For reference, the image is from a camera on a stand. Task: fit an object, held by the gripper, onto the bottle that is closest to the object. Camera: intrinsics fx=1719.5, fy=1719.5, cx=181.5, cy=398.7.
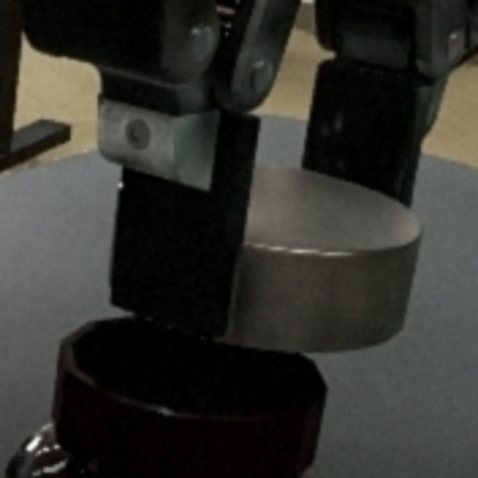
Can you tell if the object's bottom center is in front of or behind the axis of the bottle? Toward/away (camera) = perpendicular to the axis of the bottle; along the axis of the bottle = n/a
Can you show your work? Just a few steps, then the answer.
Bottom at (256, 296), bottle at (193, 364)
Gap along the axis ≈ 10.5 mm
Pushed straight on, it lands at (247, 349)
Its miss has a component of 22.6 px away from the viewer
Scale that way ≈ 2.02 px/mm
Offset = 22.6 / 2.02 = 11.2 mm
So: behind
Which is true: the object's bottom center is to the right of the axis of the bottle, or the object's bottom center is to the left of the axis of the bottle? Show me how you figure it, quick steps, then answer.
Bottom at (256, 296), bottle at (193, 364)
Gap along the axis ≈ 10.5 mm
Pushed straight on, it lands at (247, 349)
Its miss has a component of 50.6 px to the right
Scale that way ≈ 5.52 px/mm
Offset = 50.6 / 5.52 = 9.2 mm
So: right
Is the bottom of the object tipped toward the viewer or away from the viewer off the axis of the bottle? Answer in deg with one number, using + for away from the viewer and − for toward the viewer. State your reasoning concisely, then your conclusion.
Bottom at (256, 296)
10 mm back along its center line: (264, 244)
If it were straight, that would be at (264, 244)
The difference has a component of 0.2 px away from the viewer
At about 1.69 px/mm, that's 0.2 / 1.69 = 0.1 mm
Its back end leans asin(0.1 / 10) = 1° that way, so its bottom points toward the viewer
So: -1
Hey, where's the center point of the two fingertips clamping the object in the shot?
(259, 304)
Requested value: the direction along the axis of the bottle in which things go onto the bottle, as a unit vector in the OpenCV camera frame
[-0.14, 0.91, 0.39]
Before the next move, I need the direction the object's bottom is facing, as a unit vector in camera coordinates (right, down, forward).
[-0.13, 0.91, 0.38]
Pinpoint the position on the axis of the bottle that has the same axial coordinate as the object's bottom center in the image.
(202, 309)
